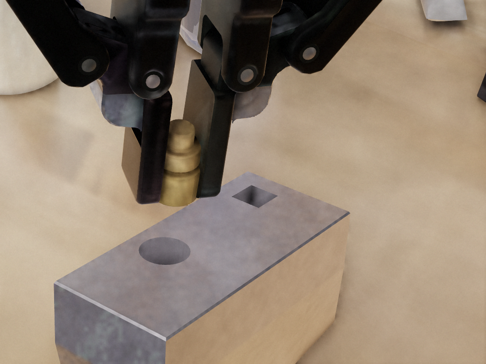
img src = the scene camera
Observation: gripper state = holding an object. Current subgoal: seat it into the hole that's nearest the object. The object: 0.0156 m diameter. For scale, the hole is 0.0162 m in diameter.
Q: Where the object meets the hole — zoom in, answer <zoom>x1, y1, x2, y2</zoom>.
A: <zoom>50, 60, 320, 330</zoom>
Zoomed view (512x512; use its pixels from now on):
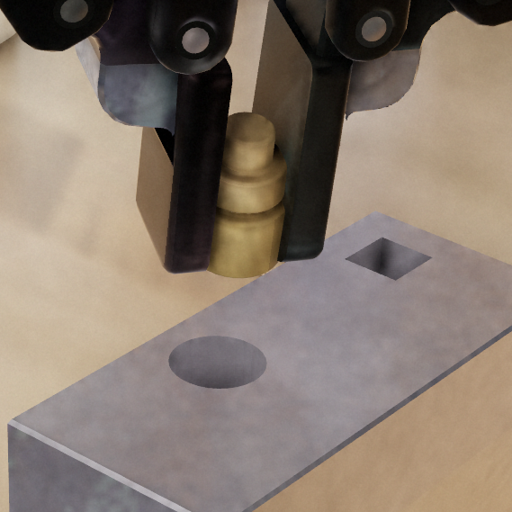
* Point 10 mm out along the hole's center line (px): (219, 308)

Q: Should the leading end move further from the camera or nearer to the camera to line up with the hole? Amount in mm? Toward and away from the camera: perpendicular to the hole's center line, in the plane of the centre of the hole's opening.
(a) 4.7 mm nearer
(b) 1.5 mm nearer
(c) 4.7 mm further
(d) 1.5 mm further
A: b

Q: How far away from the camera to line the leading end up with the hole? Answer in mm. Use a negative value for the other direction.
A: -1.5
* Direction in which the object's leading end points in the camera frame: [-0.14, 0.76, 0.63]
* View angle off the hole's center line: 58 degrees

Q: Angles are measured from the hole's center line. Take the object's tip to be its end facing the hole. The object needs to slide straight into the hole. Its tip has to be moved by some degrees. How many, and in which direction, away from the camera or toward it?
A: 11 degrees, toward the camera.

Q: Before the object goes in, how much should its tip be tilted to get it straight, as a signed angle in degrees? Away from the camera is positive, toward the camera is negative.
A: -11°
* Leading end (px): (234, 248)
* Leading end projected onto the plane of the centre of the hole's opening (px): (230, 357)
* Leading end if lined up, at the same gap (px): (221, 252)
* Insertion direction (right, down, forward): [-0.06, 0.88, 0.47]
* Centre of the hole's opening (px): (217, 361)

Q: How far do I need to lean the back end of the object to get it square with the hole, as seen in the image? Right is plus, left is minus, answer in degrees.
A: -4°

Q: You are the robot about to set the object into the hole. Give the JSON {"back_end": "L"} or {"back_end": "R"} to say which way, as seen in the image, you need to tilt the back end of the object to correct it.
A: {"back_end": "L"}

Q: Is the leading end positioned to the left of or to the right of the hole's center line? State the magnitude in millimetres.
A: 2.0 mm right

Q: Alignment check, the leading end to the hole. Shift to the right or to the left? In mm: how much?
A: 2.0 mm left
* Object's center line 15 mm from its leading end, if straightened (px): (237, 163)
